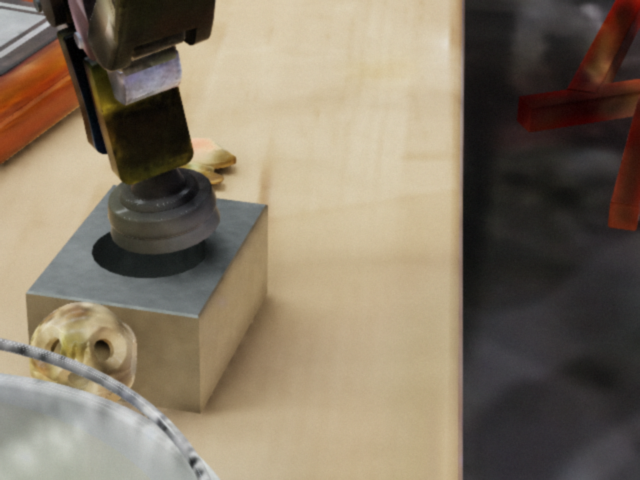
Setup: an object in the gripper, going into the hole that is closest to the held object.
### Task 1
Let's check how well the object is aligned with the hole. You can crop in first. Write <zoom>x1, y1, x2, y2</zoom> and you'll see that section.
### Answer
<zoom>20, 100, 310, 390</zoom>
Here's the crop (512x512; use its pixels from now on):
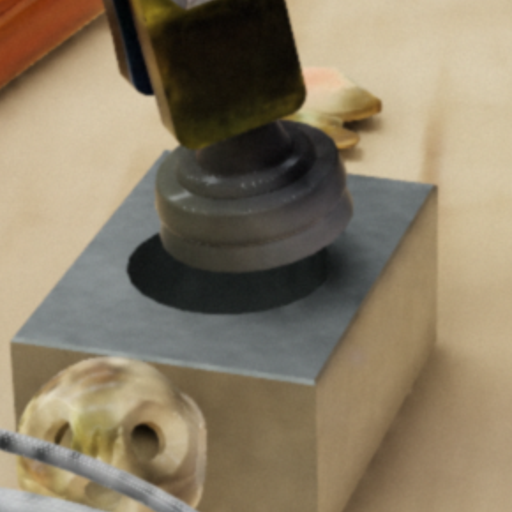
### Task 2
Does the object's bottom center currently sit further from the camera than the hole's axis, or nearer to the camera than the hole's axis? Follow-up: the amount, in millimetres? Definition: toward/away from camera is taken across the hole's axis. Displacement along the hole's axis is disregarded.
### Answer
Further, 1.2 mm
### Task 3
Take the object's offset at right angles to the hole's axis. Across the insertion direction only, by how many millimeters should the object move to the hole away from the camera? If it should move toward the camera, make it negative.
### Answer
-1.2 mm
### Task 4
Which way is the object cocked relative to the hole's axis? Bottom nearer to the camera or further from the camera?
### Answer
Further
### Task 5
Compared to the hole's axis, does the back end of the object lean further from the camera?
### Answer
No
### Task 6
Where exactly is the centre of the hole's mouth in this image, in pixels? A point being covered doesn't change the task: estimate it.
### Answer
(229, 264)
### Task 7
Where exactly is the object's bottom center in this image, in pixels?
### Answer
(257, 219)
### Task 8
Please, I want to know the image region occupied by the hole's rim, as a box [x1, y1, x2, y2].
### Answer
[126, 217, 332, 314]
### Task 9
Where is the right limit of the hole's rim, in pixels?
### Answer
(332, 261)
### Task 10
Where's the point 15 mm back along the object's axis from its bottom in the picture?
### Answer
(241, 137)
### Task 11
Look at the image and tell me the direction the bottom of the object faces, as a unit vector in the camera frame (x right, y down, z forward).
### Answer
[0.11, 0.84, 0.53]
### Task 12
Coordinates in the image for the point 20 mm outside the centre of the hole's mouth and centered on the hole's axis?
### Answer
(226, 152)
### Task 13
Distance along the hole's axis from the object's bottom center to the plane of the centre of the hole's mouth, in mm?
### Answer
7.4 mm
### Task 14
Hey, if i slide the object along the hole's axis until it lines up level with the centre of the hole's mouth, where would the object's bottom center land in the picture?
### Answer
(258, 260)
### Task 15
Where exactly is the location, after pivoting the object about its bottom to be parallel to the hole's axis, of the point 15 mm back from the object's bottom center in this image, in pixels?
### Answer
(254, 134)
